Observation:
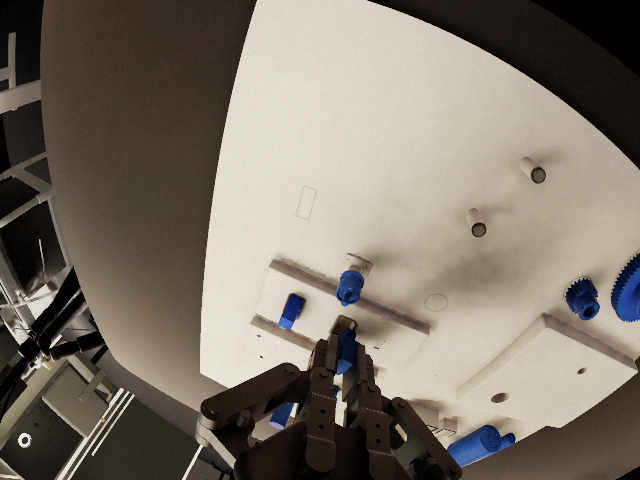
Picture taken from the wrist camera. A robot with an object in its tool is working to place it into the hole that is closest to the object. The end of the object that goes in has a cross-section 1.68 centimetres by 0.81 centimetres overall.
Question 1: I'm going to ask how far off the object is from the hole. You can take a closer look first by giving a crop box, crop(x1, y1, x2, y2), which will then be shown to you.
crop(310, 280, 410, 380)
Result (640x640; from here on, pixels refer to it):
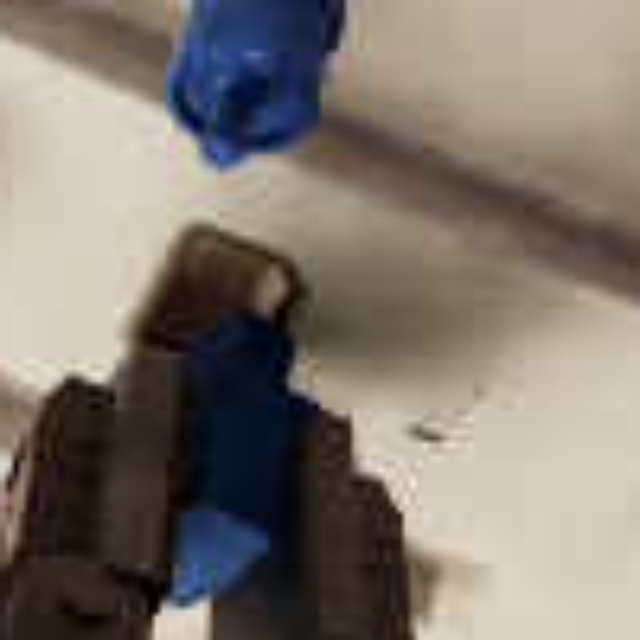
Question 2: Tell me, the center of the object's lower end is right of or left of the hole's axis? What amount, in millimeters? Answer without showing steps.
Right, 2.9 mm
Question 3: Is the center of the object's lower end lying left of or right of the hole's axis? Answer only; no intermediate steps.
Right
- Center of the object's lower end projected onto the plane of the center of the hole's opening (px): (237, 331)
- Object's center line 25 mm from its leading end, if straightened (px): (179, 535)
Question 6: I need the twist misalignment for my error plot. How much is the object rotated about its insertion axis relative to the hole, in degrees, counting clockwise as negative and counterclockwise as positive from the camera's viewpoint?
-14°
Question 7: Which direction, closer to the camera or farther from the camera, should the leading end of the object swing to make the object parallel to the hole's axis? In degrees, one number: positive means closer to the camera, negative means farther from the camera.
-6
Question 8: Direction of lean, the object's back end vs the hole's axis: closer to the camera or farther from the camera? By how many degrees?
Farther, 6°
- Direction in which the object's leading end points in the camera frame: [0.21, -0.61, 0.76]
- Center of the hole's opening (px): (216, 308)
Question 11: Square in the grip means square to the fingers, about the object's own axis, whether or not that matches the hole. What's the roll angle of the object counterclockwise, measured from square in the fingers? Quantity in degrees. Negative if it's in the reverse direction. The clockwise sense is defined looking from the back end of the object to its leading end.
-14
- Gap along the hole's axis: 3.0 mm
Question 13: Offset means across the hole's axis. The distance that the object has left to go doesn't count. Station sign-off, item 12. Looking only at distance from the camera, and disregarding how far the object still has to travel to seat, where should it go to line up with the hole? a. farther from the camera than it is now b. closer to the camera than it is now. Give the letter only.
b
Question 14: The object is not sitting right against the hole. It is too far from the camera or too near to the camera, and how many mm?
Too far from the camera, by 2.8 mm.
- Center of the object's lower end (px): (231, 352)
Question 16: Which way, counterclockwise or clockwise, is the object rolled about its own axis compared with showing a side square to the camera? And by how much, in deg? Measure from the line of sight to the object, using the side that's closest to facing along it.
Clockwise, 29°
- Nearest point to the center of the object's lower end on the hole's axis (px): (210, 328)
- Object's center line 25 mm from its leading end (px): (190, 552)
